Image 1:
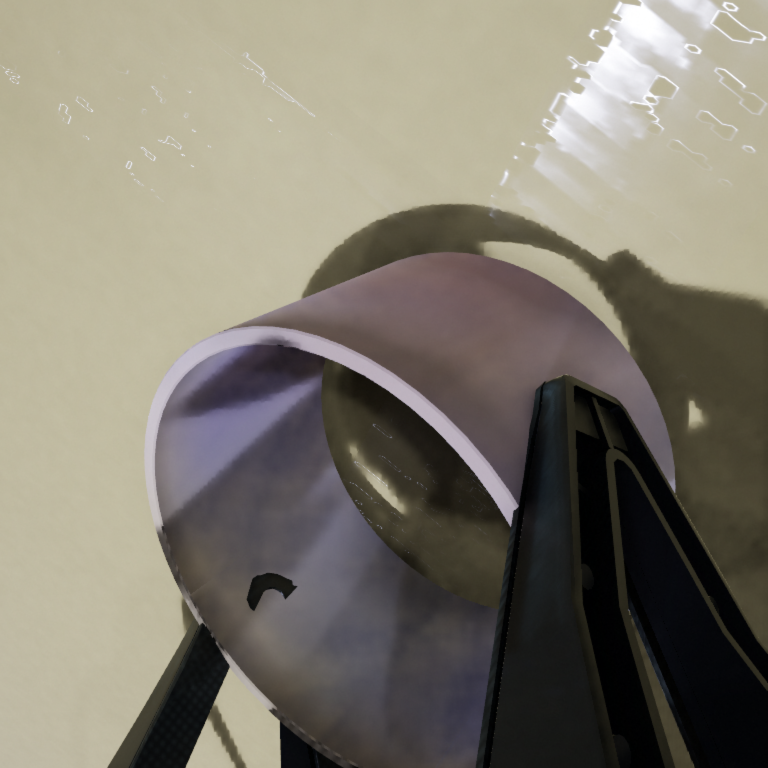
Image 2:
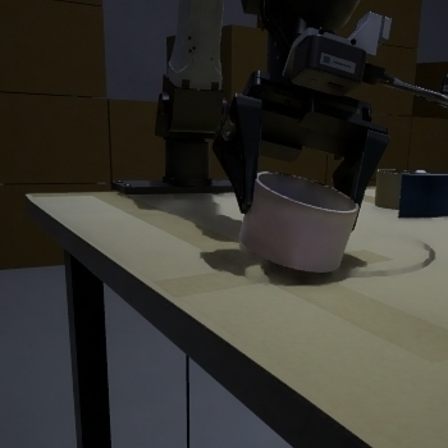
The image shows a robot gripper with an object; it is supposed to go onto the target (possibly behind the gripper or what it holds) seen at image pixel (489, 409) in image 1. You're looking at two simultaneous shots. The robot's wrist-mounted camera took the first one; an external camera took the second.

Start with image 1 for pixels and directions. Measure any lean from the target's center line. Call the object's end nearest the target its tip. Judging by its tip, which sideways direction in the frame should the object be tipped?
Left
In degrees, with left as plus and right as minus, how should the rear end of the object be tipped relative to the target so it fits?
-15°
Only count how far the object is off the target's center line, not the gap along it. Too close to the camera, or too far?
Too far.
